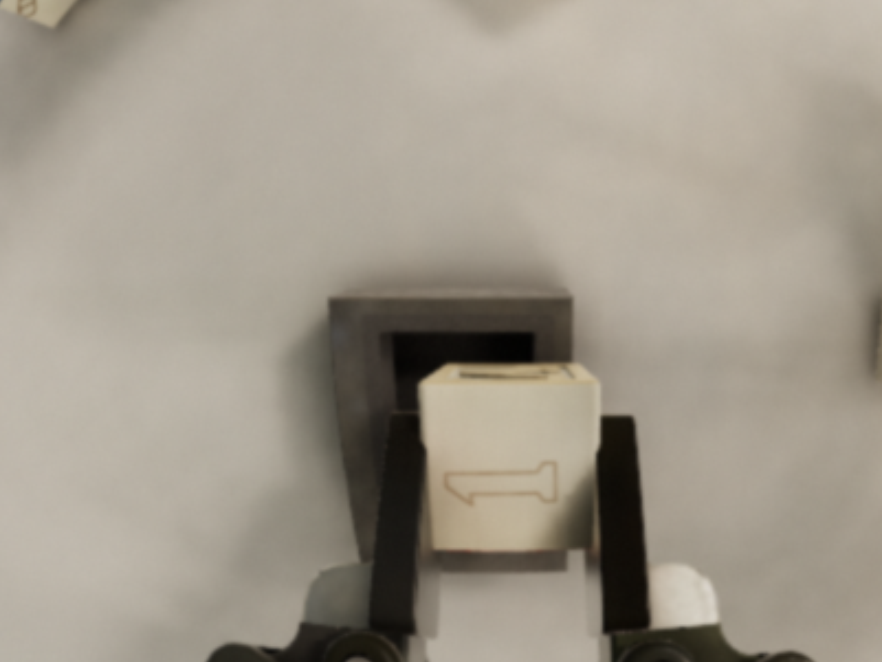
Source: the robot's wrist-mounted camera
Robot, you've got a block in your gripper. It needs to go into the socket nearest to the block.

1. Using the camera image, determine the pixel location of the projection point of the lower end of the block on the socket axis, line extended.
[456, 415]
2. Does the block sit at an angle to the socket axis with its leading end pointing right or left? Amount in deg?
Right, 2 degrees
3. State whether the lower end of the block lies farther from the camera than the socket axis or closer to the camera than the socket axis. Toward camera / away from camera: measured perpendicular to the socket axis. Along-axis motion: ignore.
Farther
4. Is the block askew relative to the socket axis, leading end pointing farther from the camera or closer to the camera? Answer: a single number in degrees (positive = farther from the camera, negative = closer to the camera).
+9
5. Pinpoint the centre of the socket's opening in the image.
[458, 408]
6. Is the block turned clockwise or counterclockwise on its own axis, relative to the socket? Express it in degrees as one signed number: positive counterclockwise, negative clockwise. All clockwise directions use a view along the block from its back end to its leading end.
0
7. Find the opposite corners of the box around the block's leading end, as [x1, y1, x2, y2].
[444, 362, 580, 494]
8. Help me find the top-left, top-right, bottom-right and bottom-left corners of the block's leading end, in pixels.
[444, 363], [580, 362], [580, 492], [449, 494]
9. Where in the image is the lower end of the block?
[513, 430]
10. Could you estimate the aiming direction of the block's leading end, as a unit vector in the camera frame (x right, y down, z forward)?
[-0.06, -0.02, 1.00]
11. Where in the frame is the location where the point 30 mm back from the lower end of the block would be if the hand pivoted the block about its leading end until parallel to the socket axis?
[514, 497]
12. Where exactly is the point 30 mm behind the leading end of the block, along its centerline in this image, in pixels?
[510, 472]
